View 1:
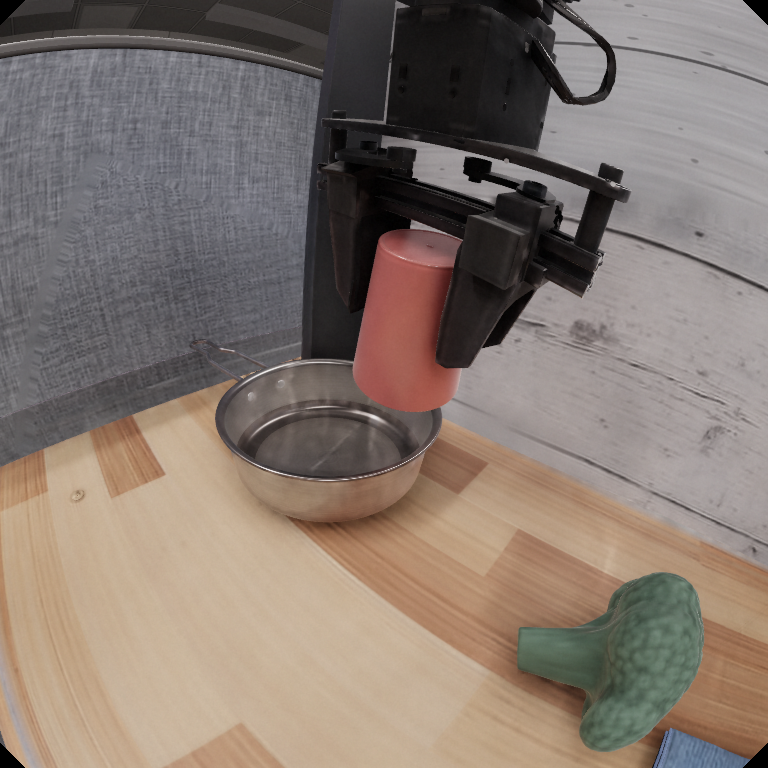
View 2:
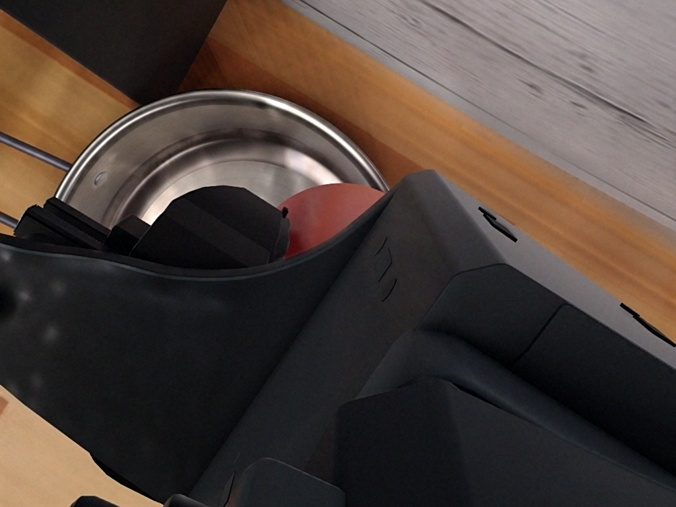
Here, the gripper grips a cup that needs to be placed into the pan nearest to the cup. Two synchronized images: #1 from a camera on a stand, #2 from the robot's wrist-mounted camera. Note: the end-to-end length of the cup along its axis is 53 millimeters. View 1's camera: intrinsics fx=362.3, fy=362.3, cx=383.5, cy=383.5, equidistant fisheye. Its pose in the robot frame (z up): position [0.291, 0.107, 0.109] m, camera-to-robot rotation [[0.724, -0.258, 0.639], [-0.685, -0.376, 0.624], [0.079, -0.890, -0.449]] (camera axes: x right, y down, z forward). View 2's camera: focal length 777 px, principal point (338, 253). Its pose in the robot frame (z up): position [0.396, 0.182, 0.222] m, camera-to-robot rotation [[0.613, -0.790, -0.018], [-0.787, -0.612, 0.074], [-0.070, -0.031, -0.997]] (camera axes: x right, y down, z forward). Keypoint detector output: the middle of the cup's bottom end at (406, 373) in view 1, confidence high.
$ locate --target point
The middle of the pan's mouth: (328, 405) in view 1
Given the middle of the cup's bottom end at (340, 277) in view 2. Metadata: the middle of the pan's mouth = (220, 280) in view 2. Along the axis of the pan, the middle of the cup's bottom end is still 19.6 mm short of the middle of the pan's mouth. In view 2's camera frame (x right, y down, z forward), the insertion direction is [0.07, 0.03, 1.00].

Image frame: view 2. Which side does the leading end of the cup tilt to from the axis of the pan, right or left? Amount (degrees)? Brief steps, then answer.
Leading end at (340, 277)
10 mm back along its center line: (341, 289)
If it were straight, that would be at (337, 277)
The difference has a component of 3.4 px right
At about 4.77 px/mm, that's 3.4 / 4.77 = 0.7 mm
Its rear end leans asin(0.7 / 10) = 4° that way, so its leading end points left
Answer: 4° left
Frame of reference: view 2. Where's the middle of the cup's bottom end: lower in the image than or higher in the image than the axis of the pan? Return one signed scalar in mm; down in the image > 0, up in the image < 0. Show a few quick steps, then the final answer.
Leading end at (340, 277), pan at (220, 280)
Gap along the axis ≈ 19.6 mm
Pushed straight in, it lands at (346, 277)
Its miss has a component of 2.9 px up in the image
Scale that way ≈ 4.03 px/mm
Offset = 2.9 / 4.03 = 0.7 mm
Answer: -0.7
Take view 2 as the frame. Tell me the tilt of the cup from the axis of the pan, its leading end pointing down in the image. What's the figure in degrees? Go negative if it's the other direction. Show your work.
Leading end at (340, 277)
10 mm back along its center line: (341, 289)
If it were straight, that would be at (337, 277)
The difference has a component of 12.6 px down in the image
At about 4.78 px/mm, that's 12.6 / 4.78 = 2.6 mm
Its rear end leans asin(2.6 / 10) = 15° that way, so its leading end points up in the image
Answer: -15
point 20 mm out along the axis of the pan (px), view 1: (328, 362)
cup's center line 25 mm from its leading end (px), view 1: (416, 319)
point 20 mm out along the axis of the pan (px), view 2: (201, 280)
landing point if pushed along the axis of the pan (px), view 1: (401, 415)
